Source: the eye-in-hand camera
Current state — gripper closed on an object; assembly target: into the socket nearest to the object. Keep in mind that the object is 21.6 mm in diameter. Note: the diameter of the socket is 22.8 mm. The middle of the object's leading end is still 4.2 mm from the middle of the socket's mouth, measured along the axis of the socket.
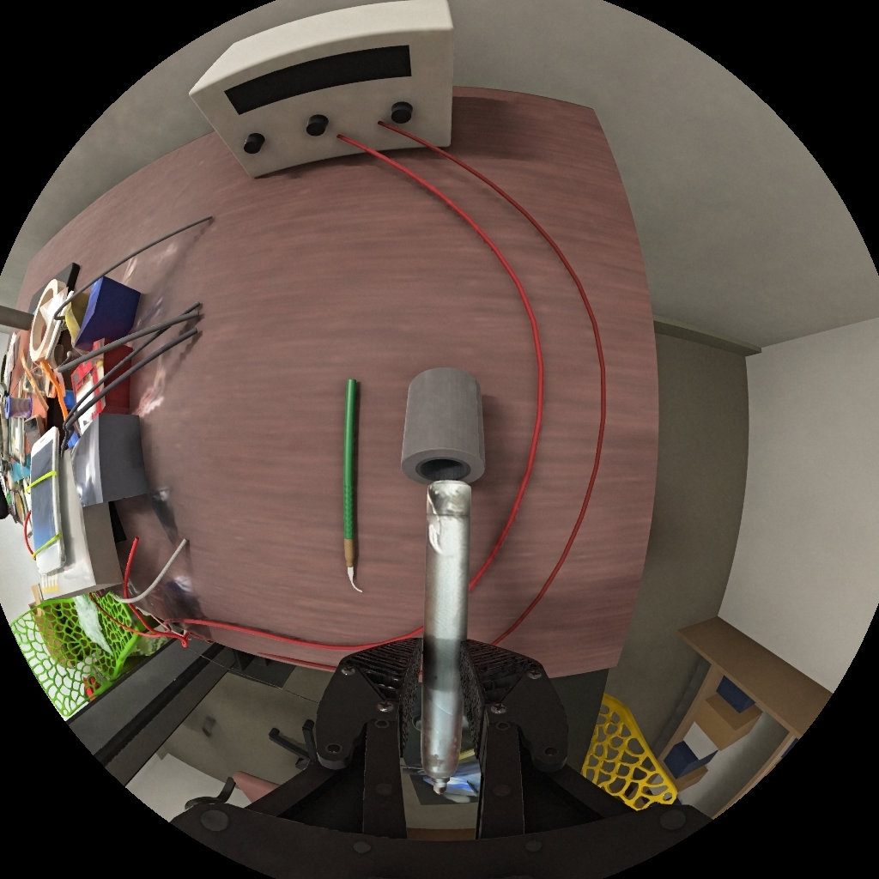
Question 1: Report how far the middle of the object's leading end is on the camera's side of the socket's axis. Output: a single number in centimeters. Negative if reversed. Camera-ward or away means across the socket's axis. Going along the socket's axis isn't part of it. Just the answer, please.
-0.5
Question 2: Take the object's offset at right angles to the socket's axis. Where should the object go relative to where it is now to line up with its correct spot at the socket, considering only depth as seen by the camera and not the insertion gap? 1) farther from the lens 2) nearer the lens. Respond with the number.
2
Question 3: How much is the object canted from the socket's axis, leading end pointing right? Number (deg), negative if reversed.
0
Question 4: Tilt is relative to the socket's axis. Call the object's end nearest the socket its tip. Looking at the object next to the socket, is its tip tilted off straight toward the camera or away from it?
Its tip is tilted off toward the camera.
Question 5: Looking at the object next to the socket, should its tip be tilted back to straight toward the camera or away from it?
Its tip should be tilted back away from the camera.
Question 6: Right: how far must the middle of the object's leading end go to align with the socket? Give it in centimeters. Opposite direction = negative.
-0.3
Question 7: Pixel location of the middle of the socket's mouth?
(443,470)
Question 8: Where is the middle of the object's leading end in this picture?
(449,482)
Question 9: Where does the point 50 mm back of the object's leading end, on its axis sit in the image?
(446,582)
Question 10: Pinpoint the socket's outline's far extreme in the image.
(443,480)
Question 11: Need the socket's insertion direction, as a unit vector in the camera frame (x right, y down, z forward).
[0.03, -0.85, 0.53]
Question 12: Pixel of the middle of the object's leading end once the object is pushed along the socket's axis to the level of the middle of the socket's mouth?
(449,474)
